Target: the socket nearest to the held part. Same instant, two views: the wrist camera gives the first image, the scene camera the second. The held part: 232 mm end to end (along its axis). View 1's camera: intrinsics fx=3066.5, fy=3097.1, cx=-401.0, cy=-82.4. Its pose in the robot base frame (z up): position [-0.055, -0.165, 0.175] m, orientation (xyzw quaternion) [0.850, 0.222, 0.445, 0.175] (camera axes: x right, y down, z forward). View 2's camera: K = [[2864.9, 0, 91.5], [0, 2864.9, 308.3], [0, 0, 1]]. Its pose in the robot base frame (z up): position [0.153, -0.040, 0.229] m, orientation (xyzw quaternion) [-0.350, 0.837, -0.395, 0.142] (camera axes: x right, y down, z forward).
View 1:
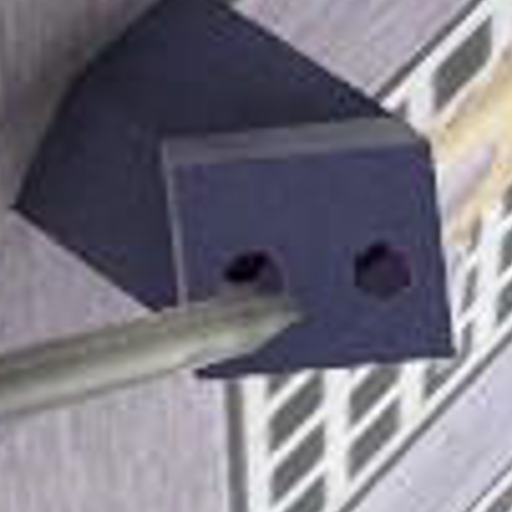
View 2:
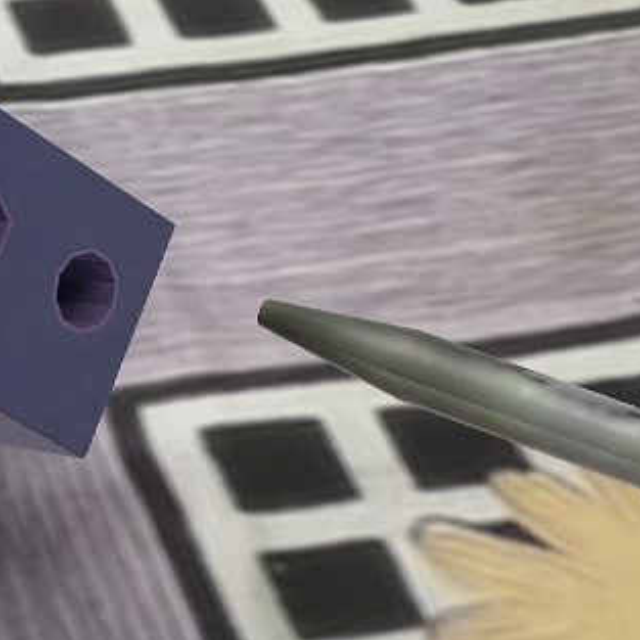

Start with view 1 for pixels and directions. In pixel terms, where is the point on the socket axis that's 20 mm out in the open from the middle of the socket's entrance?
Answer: [265, 310]
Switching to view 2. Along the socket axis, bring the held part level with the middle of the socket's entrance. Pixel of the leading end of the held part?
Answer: [66, 290]
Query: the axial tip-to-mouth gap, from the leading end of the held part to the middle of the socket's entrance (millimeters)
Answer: 27
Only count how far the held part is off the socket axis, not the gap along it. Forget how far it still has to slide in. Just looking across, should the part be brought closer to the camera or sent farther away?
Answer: farther away
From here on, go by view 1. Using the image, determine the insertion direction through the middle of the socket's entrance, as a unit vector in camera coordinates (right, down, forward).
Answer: [0.14, -0.03, 0.99]
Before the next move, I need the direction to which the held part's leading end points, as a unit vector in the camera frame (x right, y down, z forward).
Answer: [0.54, 0.02, 0.84]
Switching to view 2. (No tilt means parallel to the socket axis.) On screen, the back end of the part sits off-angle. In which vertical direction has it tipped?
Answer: Down
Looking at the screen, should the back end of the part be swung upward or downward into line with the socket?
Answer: upward
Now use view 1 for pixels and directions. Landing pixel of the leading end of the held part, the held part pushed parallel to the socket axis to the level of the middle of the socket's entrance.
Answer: [271, 274]
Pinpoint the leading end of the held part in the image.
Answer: [290, 309]
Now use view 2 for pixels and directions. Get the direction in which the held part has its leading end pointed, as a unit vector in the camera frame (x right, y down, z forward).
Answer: [-0.83, -0.32, 0.45]
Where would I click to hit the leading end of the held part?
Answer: [263, 312]
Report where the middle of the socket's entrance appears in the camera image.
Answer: [86, 290]
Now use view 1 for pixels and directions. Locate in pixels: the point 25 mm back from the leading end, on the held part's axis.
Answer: [204, 330]
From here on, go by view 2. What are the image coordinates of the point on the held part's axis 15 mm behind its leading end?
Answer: [412, 367]
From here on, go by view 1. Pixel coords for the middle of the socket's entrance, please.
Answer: [253, 284]
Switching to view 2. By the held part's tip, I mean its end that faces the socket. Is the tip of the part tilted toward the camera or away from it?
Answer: toward
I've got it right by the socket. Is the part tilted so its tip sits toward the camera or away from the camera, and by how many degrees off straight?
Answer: Tip toward the camera, 21.4°
